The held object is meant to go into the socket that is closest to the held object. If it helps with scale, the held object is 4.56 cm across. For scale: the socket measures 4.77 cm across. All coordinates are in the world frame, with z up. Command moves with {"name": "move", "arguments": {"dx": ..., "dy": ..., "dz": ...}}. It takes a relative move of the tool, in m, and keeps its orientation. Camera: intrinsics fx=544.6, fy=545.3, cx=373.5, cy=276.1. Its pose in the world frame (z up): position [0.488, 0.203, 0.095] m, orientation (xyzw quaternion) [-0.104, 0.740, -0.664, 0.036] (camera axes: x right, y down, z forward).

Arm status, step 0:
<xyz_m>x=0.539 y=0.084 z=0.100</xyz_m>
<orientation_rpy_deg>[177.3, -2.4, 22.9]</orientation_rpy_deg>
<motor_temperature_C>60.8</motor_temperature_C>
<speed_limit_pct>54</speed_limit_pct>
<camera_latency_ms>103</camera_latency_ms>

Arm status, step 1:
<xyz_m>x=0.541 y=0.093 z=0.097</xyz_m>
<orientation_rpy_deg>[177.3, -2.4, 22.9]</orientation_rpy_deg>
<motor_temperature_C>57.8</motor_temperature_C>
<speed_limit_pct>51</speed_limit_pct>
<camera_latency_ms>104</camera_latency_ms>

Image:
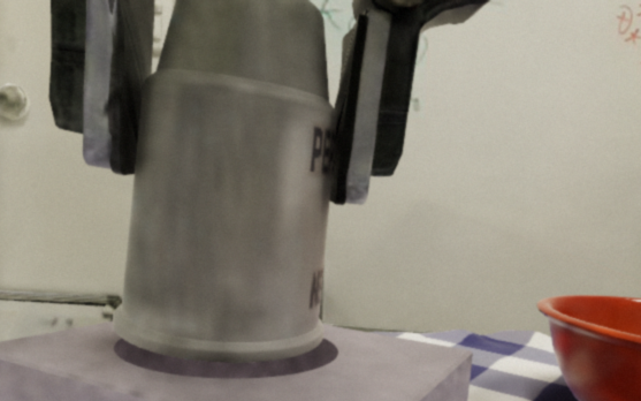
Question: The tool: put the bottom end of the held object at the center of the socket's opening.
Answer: {"name": "move", "arguments": {"dx": -0.003, "dy": 0.002, "dz": -0.003}}
